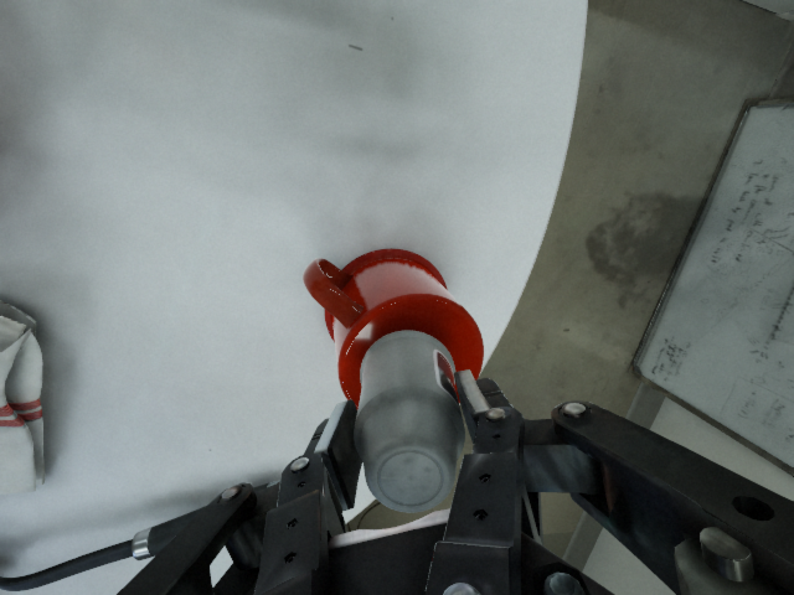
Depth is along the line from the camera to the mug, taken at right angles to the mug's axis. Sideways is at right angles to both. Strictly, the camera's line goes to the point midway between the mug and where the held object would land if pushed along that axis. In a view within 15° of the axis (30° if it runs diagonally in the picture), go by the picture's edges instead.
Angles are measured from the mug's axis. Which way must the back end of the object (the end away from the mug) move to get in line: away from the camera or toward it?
Away from the camera
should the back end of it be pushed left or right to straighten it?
right
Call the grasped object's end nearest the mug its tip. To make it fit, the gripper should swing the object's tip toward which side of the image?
Left
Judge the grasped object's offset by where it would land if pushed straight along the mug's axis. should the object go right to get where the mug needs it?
yes
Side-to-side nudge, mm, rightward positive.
4 mm
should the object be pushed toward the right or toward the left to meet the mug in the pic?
toward the right
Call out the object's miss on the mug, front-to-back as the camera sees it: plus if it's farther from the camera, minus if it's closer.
-6 mm
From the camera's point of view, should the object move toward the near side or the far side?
Toward the far side.
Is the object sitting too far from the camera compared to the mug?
No
